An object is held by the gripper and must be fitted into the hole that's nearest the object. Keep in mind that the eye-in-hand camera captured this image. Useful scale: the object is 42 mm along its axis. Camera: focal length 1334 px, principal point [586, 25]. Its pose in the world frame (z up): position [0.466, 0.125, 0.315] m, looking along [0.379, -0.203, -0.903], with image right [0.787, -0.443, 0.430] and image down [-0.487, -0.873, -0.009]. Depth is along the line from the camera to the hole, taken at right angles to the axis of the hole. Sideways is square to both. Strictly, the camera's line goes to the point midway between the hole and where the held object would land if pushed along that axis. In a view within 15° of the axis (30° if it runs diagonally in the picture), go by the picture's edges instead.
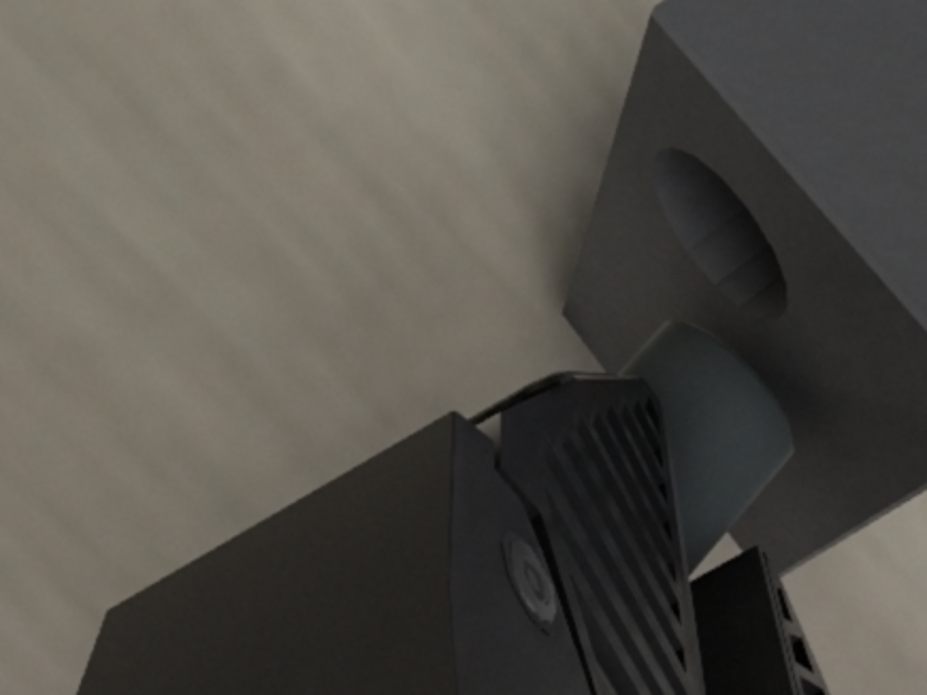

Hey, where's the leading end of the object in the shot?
[732, 383]

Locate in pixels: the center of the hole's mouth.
[717, 234]

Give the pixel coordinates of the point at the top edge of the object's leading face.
[670, 315]

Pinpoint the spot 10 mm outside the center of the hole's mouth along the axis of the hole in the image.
[637, 292]

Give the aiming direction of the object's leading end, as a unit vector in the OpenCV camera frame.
[0.72, -0.58, 0.39]

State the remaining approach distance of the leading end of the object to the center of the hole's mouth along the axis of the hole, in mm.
3.6 mm

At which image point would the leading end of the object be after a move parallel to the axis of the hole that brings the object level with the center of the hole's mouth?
[758, 362]

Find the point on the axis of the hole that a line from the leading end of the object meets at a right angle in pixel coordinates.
[688, 254]

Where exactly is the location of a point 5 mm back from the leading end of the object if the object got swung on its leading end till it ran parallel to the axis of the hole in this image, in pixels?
[695, 412]

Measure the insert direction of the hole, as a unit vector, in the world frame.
[1.00, 0.00, 0.00]

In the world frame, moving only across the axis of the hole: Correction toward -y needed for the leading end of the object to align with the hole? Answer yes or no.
No

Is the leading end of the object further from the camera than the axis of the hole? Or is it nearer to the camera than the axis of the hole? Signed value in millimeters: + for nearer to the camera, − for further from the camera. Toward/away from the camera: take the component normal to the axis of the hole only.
-12.3

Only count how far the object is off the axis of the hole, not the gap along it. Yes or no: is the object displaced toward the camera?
No

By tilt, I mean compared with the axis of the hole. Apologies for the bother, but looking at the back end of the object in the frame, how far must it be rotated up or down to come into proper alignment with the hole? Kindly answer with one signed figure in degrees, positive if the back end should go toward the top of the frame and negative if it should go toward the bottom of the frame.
+7°

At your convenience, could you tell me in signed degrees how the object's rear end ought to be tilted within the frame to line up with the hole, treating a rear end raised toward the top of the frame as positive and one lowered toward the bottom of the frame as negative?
+7°

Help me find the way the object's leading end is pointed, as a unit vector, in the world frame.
[0.99, 0.11, -0.04]

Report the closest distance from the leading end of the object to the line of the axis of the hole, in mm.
17.5
